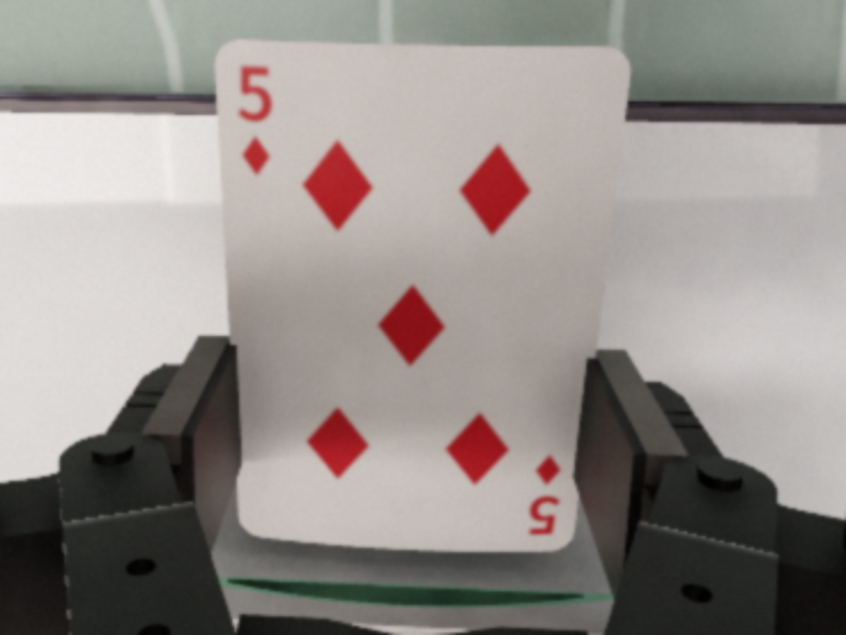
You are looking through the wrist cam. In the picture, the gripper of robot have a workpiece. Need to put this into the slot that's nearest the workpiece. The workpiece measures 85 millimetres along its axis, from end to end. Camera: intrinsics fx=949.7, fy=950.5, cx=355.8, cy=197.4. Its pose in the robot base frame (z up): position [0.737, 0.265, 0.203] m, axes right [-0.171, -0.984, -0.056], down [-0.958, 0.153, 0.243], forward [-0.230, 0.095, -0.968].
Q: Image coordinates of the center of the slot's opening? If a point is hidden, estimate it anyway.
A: x=403, y=595
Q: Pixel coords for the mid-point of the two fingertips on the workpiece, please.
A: x=408, y=407
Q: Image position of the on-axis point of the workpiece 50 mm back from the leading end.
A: x=413, y=279
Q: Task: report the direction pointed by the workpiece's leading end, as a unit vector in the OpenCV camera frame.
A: [-0.01, 0.92, 0.39]
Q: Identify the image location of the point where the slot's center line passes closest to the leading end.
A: x=404, y=569
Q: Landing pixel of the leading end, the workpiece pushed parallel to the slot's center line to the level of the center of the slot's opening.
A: x=403, y=571
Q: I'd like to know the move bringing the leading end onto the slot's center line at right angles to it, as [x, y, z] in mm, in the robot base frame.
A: [0.0, 0.0, 6.4]
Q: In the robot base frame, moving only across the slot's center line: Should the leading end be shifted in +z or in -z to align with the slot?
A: +z
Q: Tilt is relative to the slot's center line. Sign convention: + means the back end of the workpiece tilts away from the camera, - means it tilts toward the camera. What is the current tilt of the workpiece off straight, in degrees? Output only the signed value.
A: -9
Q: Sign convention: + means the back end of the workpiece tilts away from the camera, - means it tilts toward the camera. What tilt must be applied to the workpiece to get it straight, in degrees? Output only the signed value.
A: +9
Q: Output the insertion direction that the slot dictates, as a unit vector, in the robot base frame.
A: [-0.98, 0.18, 0.00]
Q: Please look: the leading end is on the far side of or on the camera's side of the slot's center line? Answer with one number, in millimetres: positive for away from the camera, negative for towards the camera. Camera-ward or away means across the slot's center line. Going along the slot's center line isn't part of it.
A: 6.4
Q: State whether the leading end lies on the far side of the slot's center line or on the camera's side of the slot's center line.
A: far side
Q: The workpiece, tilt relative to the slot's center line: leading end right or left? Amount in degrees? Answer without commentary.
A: 0°
